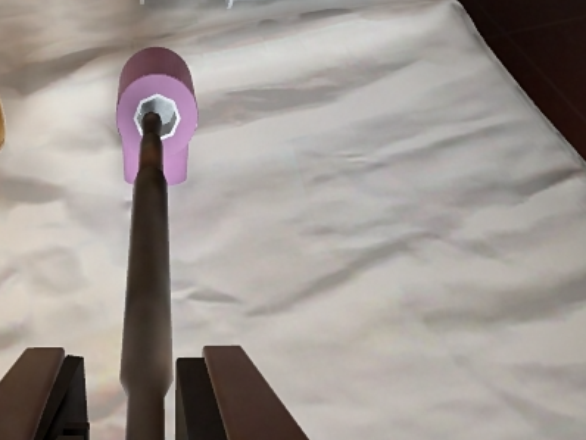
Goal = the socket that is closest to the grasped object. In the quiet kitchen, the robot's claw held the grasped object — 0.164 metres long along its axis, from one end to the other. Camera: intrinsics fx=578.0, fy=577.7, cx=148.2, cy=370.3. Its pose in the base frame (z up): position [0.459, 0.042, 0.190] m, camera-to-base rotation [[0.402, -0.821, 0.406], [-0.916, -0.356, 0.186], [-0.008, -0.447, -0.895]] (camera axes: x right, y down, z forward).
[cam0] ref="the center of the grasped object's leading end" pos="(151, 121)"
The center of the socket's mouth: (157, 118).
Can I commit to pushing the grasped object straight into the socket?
Yes. It's lined up and straight, so push it straight in.

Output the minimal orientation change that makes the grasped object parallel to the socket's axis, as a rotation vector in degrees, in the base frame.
[1, -1, 1]

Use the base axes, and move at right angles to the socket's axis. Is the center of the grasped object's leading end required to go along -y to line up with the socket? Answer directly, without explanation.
Yes

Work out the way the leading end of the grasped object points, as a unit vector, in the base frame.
[0.85, 0.37, -0.37]
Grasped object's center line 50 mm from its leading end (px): (150, 187)
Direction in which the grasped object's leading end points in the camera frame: [0.01, -0.67, 0.74]
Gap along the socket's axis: 2.6 mm
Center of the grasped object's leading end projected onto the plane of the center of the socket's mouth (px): (151, 118)
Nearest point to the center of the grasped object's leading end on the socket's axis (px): (157, 121)
